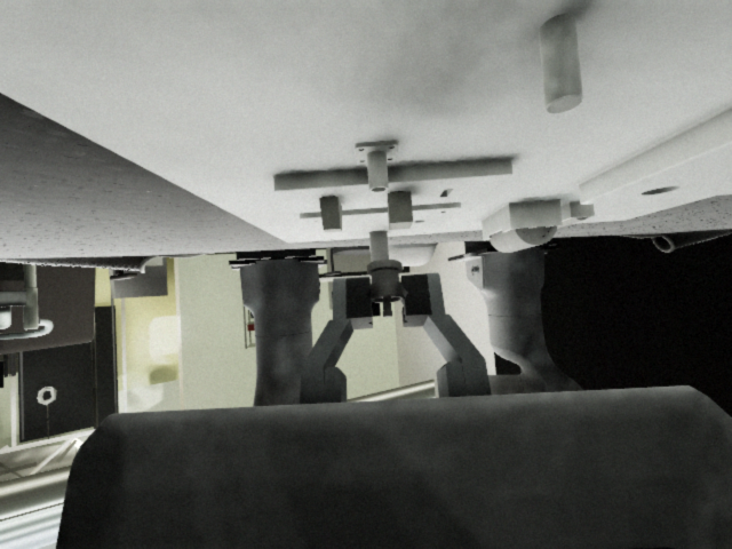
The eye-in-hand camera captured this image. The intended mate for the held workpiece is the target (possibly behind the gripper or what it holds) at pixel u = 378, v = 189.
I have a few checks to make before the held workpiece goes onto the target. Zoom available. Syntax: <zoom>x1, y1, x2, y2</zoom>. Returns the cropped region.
<zoom>280, 160, 510, 390</zoom>
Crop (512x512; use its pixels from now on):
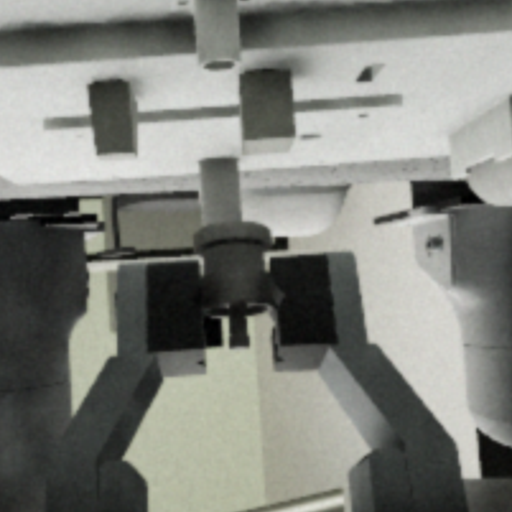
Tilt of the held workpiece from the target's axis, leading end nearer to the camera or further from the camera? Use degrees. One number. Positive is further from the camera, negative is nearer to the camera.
14
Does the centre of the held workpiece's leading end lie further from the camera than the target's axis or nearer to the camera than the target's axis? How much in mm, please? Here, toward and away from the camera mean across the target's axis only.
0.2 mm nearer
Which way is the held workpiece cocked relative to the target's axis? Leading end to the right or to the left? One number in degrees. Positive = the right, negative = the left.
0
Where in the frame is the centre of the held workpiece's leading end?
(231, 233)
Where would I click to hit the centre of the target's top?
(219, 65)
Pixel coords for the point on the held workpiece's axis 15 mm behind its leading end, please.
(237, 311)
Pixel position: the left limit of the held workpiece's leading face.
(192, 235)
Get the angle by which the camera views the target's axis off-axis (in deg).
74
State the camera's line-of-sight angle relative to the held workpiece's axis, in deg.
72
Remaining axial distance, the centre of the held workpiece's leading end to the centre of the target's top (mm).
32.0 mm
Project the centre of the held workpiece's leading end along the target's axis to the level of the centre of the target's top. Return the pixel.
(220, 65)
